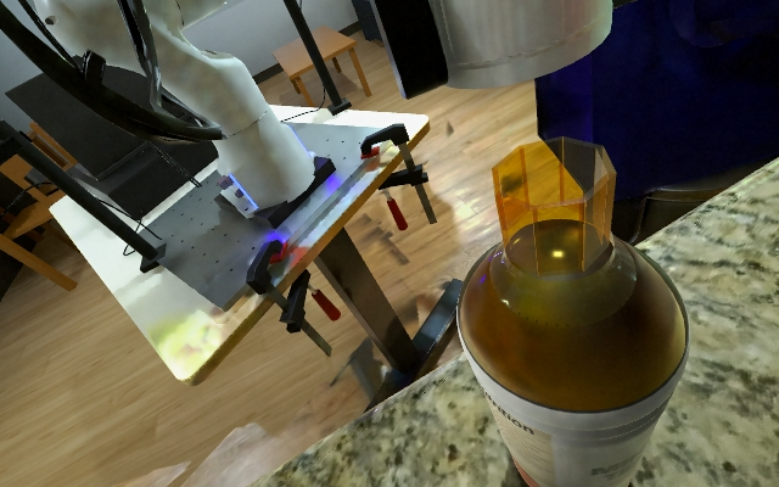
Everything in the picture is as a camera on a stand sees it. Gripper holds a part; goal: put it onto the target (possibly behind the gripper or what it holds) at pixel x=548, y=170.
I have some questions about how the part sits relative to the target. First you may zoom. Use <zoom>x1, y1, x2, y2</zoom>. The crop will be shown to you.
<zoom>320, 0, 640, 320</zoom>
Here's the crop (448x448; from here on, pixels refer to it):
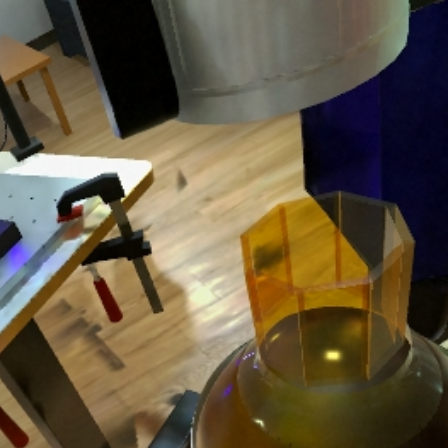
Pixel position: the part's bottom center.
x=269, y=63
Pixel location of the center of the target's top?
x=319, y=238
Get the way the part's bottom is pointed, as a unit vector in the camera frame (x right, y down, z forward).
[0.33, 0.67, 0.66]
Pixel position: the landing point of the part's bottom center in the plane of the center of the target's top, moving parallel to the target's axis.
x=287, y=231
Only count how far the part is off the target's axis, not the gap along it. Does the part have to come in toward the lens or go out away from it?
in
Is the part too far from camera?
Yes
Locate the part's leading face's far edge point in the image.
x=269, y=22
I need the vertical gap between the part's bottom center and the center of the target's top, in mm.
27
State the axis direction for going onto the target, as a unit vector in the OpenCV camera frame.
[0.33, 0.66, 0.67]
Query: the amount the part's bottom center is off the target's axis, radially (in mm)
5
